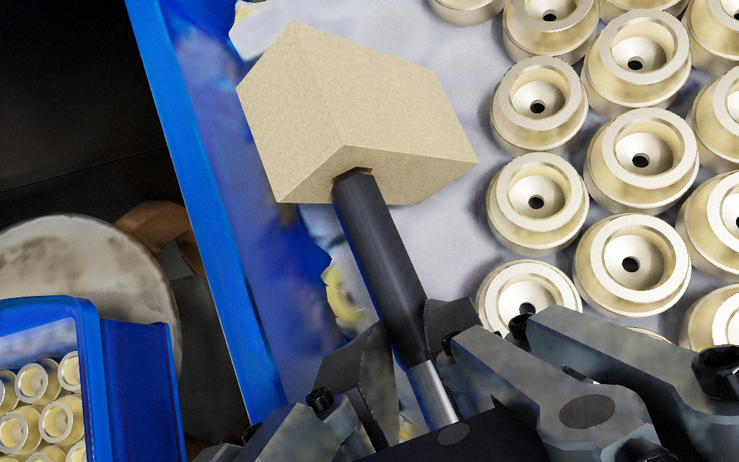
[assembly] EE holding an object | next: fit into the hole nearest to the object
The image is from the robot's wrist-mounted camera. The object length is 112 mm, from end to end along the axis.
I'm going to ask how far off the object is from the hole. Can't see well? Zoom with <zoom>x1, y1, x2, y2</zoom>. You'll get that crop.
<zoom>280, 120, 500, 340</zoom>
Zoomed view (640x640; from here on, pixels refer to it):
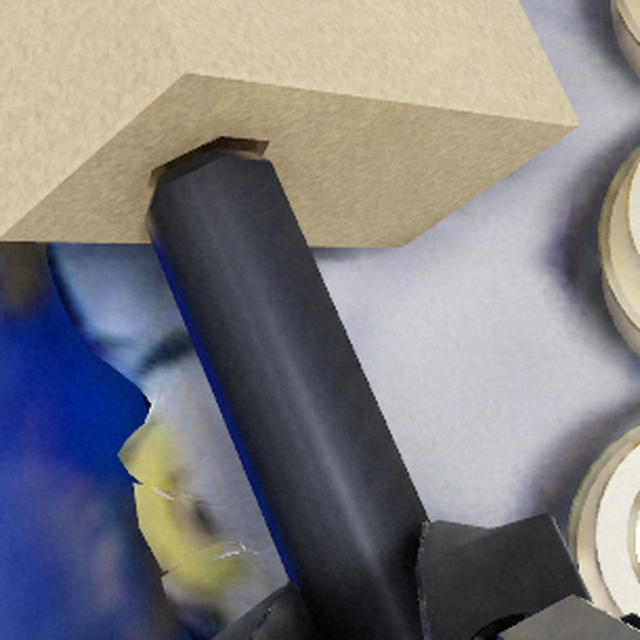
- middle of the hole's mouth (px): (204, 172)
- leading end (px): (200, 177)
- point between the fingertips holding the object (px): (371, 575)
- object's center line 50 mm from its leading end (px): (365, 566)
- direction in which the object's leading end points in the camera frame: [-0.37, -0.88, 0.30]
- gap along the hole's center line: 1.2 mm
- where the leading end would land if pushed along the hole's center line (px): (197, 169)
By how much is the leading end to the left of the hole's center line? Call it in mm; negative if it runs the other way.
+0.7
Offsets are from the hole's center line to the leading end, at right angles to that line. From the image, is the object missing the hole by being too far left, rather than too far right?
Yes
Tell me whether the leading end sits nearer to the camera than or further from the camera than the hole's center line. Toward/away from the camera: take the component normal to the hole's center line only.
nearer
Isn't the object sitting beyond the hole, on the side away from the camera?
No
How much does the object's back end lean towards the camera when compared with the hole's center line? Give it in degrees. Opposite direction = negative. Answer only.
+1
